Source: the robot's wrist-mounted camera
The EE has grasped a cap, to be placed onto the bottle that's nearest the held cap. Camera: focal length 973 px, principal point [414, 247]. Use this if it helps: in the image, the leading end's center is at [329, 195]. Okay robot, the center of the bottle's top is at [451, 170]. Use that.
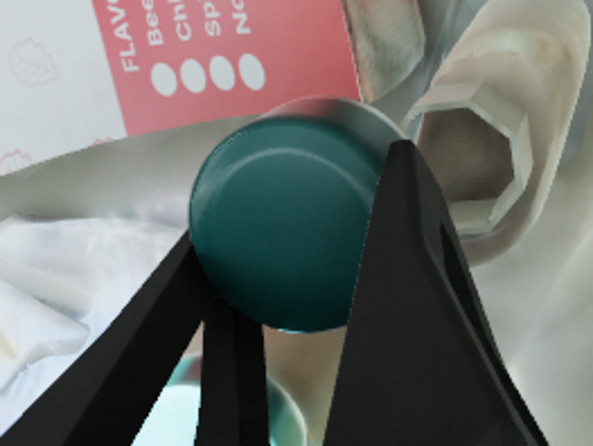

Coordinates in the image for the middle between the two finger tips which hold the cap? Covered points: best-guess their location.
[318, 198]
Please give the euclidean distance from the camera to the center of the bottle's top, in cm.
19.7 cm
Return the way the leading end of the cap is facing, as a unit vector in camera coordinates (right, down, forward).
[0.19, -0.31, 0.93]
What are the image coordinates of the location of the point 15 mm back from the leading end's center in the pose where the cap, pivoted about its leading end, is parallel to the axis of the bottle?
[302, 223]
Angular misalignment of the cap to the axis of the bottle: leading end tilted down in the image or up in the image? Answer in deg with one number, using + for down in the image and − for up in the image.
3.2
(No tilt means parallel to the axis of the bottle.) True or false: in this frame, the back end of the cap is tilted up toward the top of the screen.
True
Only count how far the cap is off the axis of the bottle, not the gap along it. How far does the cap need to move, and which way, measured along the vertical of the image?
3.4 mm toward the bottom
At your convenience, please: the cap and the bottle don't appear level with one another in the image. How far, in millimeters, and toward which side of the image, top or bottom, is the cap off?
Toward the top, 3.4 mm
